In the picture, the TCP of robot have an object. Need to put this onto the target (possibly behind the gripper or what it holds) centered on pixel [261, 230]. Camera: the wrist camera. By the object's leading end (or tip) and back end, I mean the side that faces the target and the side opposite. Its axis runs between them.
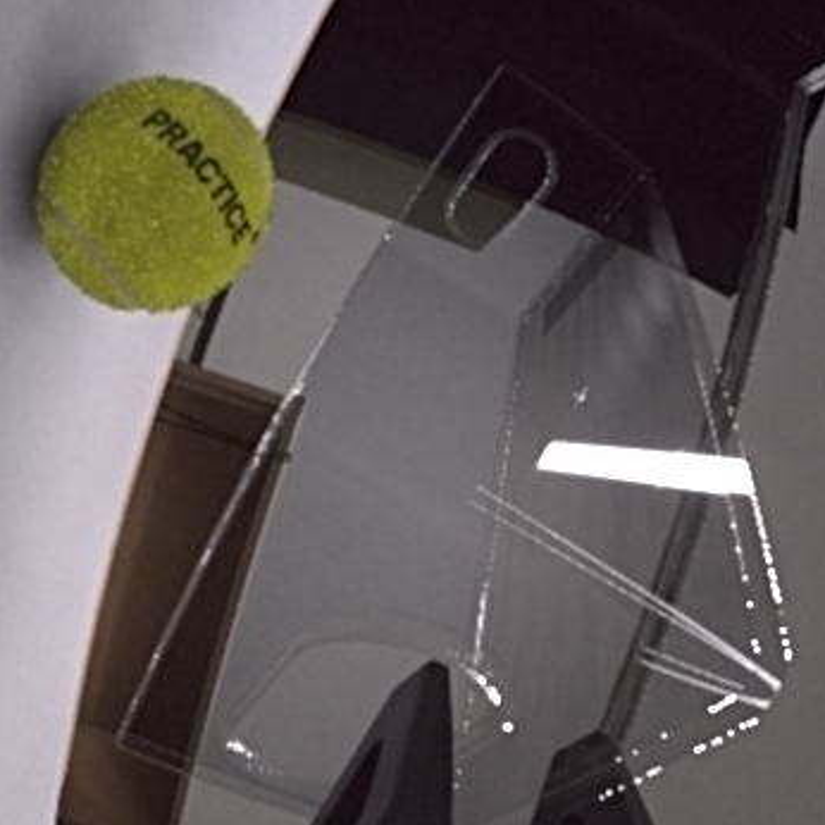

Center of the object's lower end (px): x=367, y=266
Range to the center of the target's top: 20.0 cm
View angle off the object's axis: 90°
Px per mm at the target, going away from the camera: 0.5
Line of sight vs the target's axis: 81°
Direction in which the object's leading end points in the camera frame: [-0.84, -0.48, -0.26]
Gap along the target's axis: 30.9 mm
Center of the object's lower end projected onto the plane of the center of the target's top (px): x=261, y=229
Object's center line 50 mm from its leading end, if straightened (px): x=535, y=331
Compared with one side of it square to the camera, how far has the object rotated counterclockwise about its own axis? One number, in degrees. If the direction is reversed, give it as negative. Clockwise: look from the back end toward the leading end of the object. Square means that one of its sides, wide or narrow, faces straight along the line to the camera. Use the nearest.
28
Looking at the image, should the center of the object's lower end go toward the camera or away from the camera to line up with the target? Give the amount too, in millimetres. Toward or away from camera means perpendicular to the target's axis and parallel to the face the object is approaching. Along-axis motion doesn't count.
Hard to tell from this view: somewhere between 5.0 mm toward and 14.0 mm away. I'd look again from closer, or from another side.
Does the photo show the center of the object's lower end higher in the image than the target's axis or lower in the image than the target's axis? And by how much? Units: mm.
Higher, 0.3 mm
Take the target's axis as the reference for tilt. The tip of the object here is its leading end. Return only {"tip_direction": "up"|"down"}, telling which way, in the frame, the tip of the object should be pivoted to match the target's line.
{"tip_direction": "down"}
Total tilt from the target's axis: 11°
